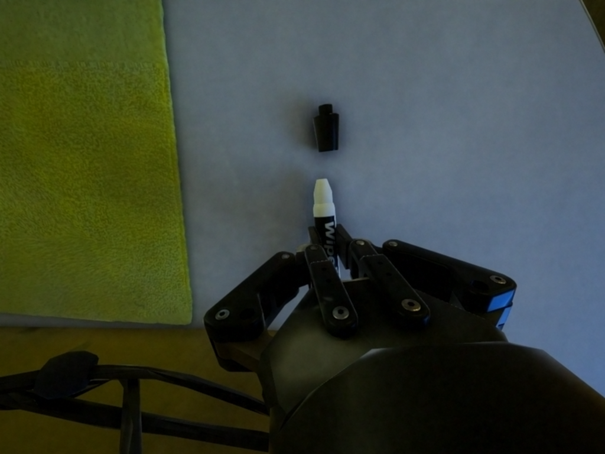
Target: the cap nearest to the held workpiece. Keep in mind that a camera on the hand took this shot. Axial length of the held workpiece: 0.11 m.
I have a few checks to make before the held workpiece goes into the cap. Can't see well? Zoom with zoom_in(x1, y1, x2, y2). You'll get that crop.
zoom_in(260, 120, 380, 240)
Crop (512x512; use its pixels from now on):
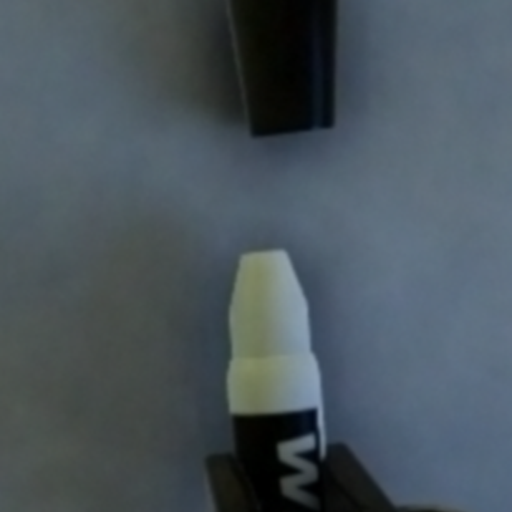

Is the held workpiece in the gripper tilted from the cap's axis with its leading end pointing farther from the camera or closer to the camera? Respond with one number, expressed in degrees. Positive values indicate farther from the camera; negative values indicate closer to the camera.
+12

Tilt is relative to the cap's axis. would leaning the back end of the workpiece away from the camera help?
yes

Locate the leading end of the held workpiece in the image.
[263, 253]

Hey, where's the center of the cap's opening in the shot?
[292, 131]

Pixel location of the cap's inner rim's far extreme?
[291, 131]

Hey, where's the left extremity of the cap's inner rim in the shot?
[250, 136]

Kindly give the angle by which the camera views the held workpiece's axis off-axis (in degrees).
85 degrees

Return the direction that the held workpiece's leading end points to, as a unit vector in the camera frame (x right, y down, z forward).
[-0.09, -0.99, -0.14]

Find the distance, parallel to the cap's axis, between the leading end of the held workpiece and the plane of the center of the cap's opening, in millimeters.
20.3 mm

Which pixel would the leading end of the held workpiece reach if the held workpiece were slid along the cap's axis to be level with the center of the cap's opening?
[253, 135]
